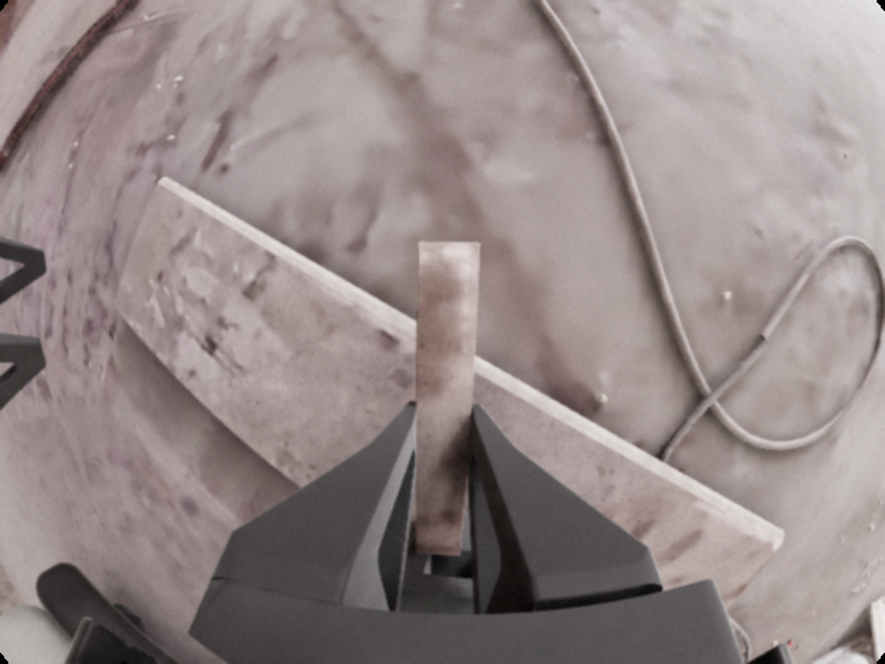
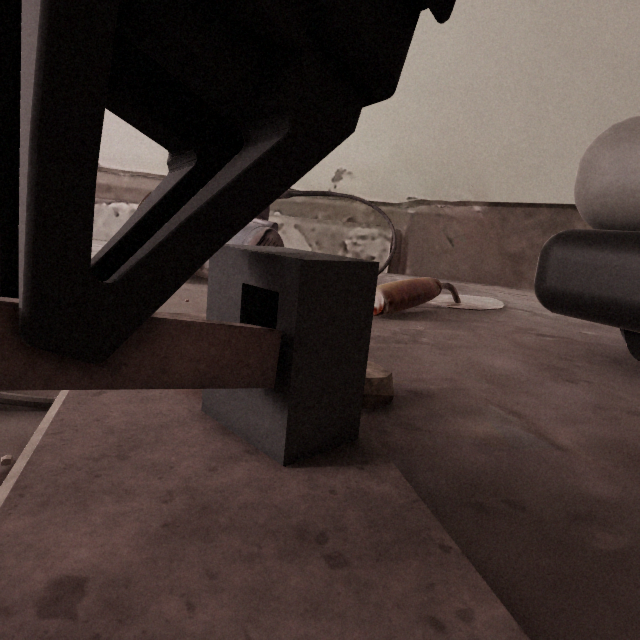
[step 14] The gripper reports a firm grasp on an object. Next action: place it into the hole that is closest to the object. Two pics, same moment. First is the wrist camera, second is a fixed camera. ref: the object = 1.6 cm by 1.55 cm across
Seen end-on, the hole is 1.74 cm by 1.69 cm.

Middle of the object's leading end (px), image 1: (439, 541)
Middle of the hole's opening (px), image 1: (451, 562)
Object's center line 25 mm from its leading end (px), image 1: (441, 491)
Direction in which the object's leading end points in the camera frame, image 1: [-0.03, 0.97, 0.23]
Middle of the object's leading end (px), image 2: (261, 354)
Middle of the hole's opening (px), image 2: (257, 316)
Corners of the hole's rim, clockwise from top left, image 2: (242, 282), (279, 292), (274, 353), (238, 338)
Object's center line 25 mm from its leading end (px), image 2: (178, 350)
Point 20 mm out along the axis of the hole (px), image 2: (194, 321)
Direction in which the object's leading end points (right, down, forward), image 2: [0.71, 0.10, 0.70]
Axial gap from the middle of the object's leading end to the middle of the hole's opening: 2 mm
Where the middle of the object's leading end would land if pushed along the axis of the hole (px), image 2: (267, 353)
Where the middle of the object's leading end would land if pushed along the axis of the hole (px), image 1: (439, 545)
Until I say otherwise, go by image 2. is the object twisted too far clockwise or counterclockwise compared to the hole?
counterclockwise
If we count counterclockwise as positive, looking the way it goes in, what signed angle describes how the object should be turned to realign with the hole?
-6°
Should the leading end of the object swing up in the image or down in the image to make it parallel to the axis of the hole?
Up
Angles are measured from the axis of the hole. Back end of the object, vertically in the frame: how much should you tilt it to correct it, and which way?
9°, down
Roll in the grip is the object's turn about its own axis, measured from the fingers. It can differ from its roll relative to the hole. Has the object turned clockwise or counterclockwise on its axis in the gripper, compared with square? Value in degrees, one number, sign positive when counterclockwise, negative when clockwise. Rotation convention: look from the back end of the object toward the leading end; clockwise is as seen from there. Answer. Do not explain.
-2
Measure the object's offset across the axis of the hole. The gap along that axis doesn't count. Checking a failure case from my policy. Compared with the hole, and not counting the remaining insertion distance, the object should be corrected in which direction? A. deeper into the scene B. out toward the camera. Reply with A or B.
A
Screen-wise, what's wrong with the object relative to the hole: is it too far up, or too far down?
It's too far down on the screen.
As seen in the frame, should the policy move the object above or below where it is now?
Above
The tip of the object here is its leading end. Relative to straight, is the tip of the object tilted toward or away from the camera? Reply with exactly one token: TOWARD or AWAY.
AWAY
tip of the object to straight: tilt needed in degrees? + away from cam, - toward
-2°
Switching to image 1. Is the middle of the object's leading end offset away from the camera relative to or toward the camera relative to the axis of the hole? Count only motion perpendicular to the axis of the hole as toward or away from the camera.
Away
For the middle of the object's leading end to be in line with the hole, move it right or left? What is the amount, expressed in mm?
Right, 5 mm
